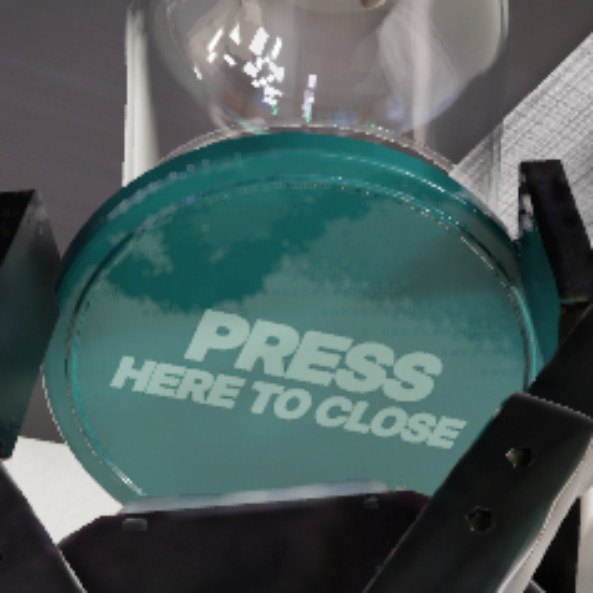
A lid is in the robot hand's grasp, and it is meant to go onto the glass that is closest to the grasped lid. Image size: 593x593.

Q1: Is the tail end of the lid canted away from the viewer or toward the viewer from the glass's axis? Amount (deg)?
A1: toward, 19°

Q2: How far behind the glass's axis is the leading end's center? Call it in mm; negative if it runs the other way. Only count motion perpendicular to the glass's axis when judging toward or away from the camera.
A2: -0.4
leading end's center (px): (303, 356)
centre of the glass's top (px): (312, 254)
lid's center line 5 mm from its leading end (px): (302, 373)
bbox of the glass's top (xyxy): [118, 118, 495, 360]
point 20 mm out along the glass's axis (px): (307, 339)
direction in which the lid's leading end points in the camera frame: [-0.11, -0.45, 0.89]
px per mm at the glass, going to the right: 5.2
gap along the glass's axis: 23.9 mm
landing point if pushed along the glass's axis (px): (310, 253)
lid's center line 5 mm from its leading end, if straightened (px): (301, 380)
